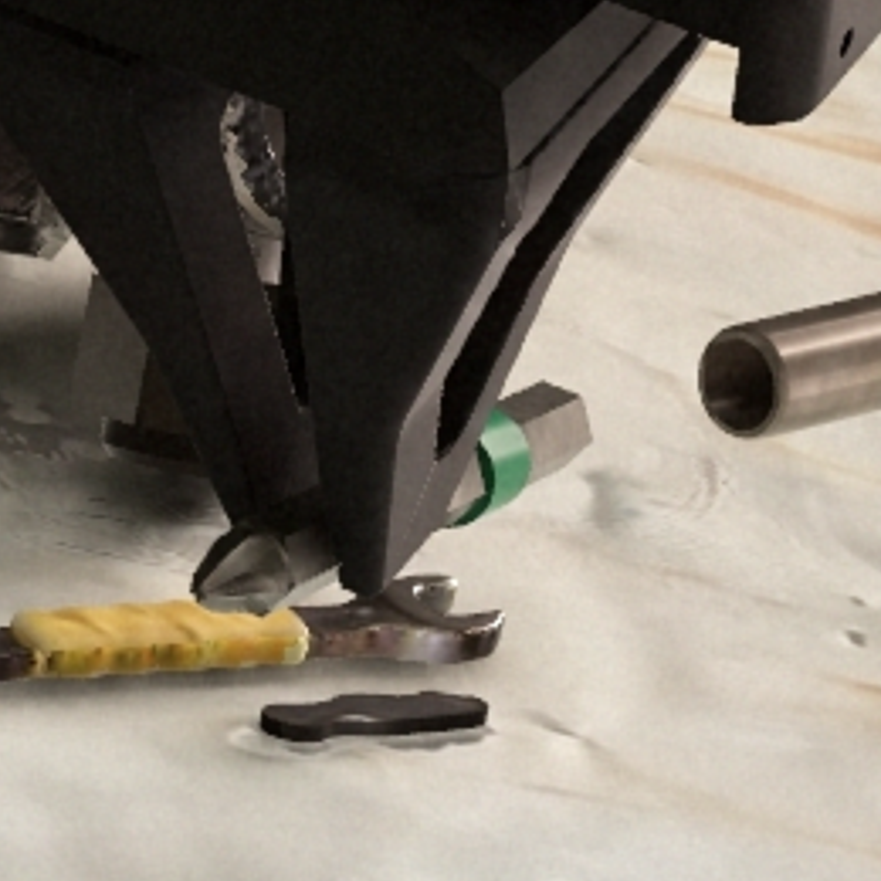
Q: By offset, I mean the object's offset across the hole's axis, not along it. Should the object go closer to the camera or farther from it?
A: Farther
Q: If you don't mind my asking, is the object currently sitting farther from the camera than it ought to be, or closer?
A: closer
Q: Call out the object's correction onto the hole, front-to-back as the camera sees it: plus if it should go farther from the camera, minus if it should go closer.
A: +3.0 mm
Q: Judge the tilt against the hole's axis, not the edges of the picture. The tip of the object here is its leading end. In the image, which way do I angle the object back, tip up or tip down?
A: Tip down
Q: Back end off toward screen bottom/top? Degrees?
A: Toward screen bottom, 5°
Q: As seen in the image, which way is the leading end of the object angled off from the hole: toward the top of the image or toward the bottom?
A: top
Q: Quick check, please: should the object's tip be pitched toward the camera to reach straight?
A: Yes
